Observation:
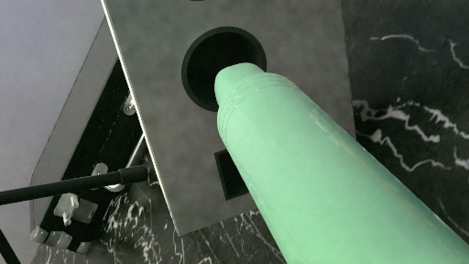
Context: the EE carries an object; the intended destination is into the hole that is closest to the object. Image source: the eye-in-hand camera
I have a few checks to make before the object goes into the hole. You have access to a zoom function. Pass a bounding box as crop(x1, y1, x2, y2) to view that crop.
crop(150, 0, 410, 260)
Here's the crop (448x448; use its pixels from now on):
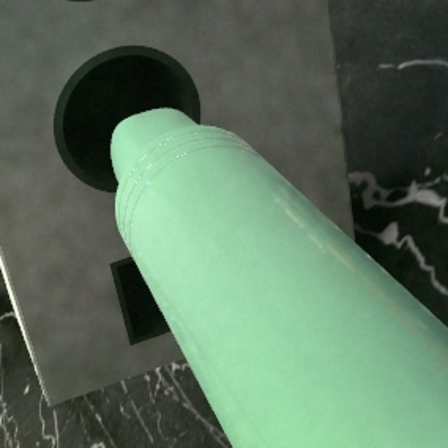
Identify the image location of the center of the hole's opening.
(128,121)
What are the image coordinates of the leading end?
(144,139)
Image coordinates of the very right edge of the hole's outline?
(192,115)
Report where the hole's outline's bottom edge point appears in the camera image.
(129,184)
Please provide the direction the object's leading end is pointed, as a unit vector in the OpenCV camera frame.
[-0.26, -0.42, 0.87]
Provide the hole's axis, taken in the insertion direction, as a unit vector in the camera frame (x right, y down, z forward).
[-0.29, -0.40, 0.87]
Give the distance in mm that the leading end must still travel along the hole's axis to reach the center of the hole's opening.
17.6 mm
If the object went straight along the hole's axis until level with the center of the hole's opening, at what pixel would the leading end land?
(124,117)
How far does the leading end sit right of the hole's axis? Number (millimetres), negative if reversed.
-1.2
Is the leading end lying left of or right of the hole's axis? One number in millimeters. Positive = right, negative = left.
-1.2
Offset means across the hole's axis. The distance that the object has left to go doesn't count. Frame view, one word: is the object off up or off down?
up
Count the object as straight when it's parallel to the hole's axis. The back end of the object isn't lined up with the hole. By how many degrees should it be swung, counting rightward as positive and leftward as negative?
+2°
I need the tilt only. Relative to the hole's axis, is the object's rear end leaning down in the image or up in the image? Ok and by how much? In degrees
1° down
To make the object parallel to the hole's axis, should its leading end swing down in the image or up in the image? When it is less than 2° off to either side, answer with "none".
none
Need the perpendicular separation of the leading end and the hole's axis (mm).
1.6
